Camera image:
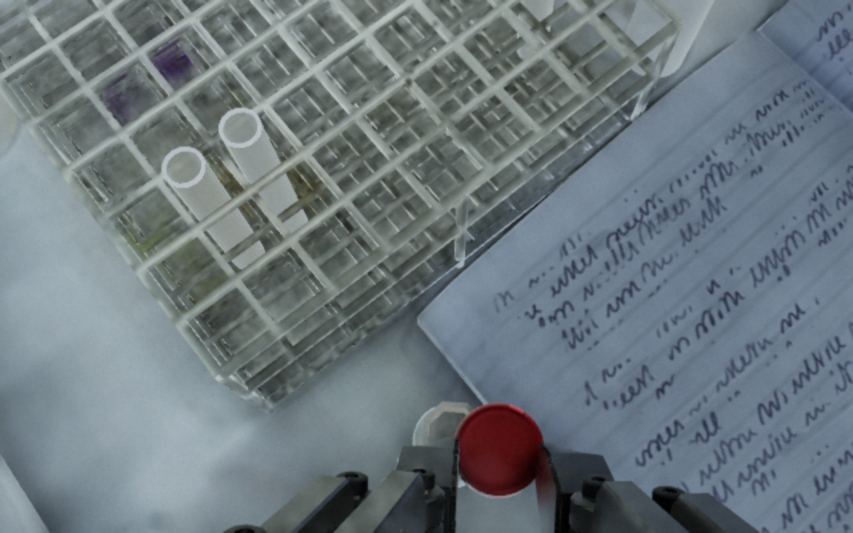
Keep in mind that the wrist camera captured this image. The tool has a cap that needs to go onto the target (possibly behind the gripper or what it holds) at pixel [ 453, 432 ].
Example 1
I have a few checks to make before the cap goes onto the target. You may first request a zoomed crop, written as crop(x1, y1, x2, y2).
crop(390, 253, 670, 533)
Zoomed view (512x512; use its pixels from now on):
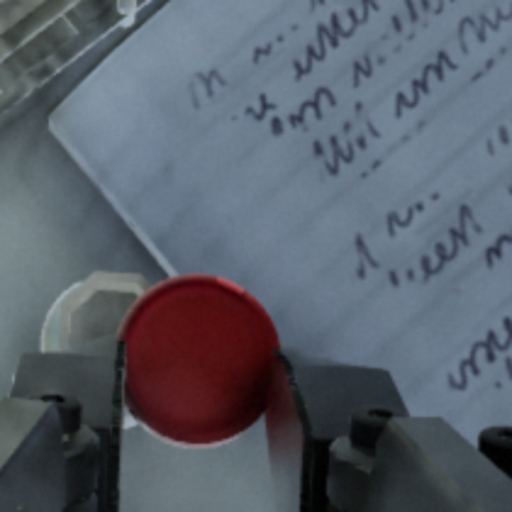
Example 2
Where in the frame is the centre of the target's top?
(114, 327)
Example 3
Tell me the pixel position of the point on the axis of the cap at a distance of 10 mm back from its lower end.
(197, 359)
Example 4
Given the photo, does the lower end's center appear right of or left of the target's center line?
right
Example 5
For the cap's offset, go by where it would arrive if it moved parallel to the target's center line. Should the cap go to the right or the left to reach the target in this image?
The left
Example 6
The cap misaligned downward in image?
Yes
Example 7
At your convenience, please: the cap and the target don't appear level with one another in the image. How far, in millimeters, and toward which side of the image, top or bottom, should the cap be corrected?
Toward the top, 6.4 mm
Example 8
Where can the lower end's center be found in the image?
(195, 366)
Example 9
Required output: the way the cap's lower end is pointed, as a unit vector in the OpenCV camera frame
[0.05, 0.30, 0.95]
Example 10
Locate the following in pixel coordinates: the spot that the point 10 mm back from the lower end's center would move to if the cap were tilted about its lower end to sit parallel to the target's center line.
(199, 359)
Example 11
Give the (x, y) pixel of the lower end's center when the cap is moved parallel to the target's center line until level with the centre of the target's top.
(191, 371)
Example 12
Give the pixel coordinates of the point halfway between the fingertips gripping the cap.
(193, 356)
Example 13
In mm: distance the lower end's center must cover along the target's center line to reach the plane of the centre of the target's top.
Unclear from nearly end-on: about 0 to 25 mm. A side view would settle it.
